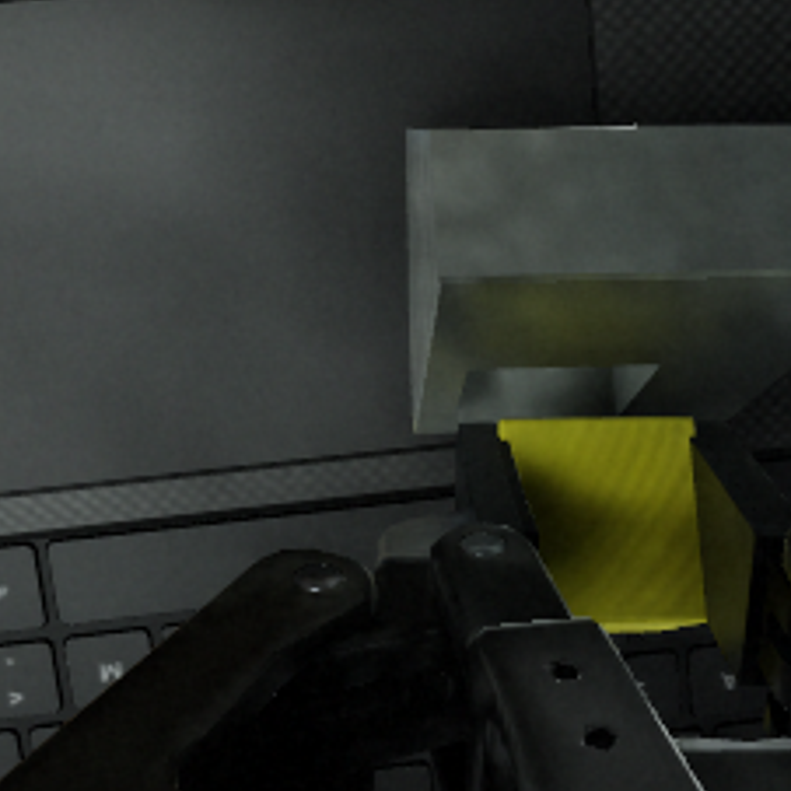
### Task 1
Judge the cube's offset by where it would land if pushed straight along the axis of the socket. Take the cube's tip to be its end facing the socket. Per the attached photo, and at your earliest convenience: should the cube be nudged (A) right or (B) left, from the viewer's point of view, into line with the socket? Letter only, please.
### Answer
B
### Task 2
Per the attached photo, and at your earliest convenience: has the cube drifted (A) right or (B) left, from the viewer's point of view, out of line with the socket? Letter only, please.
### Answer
A
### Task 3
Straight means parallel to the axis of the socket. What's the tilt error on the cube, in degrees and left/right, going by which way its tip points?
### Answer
2° right
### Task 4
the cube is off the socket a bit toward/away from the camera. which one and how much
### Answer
toward, 5.2 mm
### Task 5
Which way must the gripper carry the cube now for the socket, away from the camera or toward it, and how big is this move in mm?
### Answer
Away from the camera, 5.2 mm.
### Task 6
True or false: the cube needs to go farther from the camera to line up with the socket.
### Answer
True
